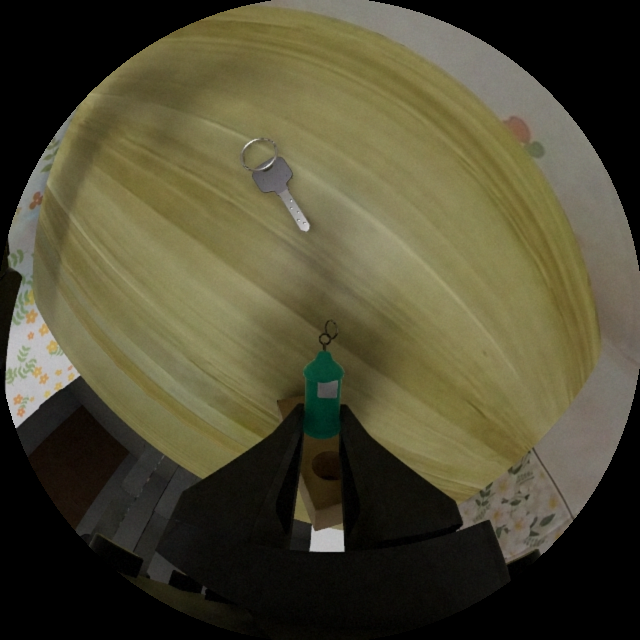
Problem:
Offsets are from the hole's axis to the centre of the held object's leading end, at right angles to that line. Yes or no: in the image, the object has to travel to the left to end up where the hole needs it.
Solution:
No
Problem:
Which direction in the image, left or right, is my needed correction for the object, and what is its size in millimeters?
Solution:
Right, 6.6 mm
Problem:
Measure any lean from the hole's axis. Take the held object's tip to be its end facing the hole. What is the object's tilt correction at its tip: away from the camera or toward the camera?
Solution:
The tip needs 8° away from the camera.
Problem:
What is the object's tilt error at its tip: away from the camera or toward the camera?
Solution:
The tip is off by 8° toward the camera.
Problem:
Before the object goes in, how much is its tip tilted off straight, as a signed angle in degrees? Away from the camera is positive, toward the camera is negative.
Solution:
-8°
